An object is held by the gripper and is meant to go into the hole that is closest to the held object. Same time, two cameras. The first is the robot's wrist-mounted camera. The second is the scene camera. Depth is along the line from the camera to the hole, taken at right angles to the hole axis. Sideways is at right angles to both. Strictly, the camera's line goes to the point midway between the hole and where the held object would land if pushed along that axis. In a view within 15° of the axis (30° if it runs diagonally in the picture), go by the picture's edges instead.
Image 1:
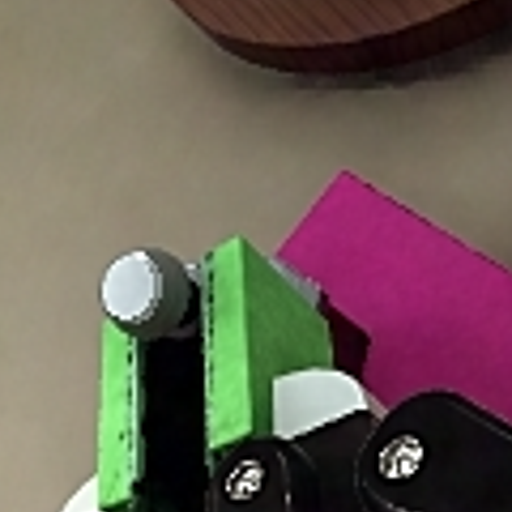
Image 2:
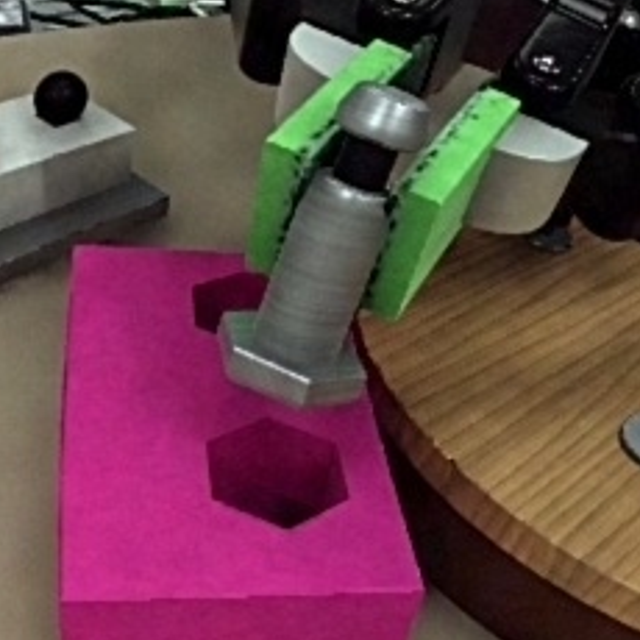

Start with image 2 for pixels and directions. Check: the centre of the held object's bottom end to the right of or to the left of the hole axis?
left
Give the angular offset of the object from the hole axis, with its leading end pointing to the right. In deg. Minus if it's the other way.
-7
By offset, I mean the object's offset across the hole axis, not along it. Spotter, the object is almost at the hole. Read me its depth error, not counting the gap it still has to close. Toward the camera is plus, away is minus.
-1.5 mm
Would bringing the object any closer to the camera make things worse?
No
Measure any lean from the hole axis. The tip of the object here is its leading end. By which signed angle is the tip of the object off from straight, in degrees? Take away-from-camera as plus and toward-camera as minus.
-14°
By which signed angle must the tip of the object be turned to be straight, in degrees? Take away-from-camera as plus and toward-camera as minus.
+14°
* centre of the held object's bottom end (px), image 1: (276, 327)
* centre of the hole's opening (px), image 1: (312, 364)
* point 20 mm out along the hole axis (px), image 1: (252, 319)
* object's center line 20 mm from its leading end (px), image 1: (210, 310)
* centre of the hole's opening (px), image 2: (276, 470)
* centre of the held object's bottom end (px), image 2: (283, 373)
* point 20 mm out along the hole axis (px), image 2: (299, 362)
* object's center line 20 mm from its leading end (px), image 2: (334, 238)
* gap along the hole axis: 16.4 mm
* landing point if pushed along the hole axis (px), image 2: (266, 460)
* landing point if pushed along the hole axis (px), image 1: (324, 364)
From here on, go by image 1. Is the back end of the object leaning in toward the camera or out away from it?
toward
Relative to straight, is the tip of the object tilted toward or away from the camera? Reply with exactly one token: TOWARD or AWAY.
AWAY
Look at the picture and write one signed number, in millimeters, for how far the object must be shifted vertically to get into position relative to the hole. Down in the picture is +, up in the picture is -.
+1.2 mm
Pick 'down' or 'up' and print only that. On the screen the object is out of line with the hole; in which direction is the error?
up
